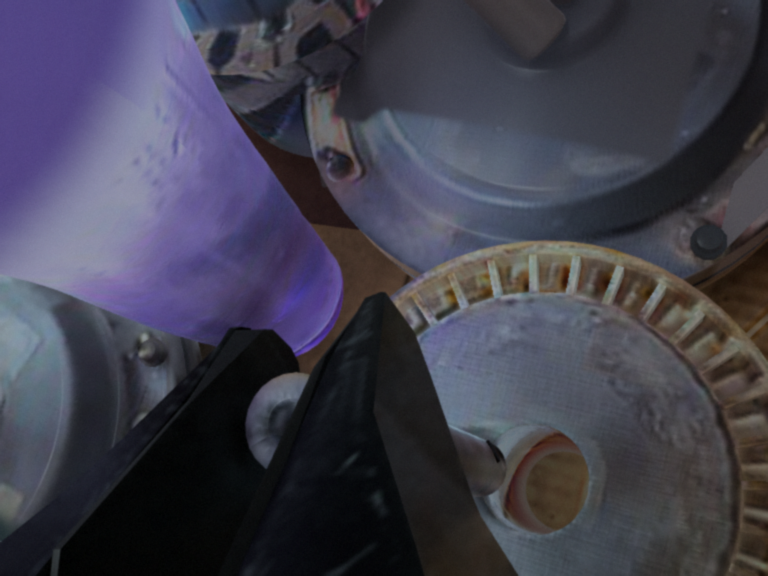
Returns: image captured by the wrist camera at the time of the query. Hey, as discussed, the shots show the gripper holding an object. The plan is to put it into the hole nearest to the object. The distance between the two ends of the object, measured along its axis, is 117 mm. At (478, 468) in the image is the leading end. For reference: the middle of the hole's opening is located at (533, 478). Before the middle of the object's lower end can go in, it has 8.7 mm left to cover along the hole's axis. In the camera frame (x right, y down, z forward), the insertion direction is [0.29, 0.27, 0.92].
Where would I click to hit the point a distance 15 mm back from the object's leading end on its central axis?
(466, 465)
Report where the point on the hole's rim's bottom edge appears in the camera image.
(536, 535)
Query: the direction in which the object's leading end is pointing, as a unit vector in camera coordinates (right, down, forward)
[0.29, 0.25, 0.92]
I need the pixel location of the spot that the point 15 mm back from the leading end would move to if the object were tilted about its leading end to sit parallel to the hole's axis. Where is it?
(466, 463)
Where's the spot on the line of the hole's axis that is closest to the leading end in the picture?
(528, 476)
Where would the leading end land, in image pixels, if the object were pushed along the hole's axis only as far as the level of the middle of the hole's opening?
(485, 470)
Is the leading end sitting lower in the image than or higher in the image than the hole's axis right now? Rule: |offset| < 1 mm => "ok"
higher
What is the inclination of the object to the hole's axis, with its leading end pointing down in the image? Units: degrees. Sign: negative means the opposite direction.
-1
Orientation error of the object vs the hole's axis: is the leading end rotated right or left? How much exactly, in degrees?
0 degrees
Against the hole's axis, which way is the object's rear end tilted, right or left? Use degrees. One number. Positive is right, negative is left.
0
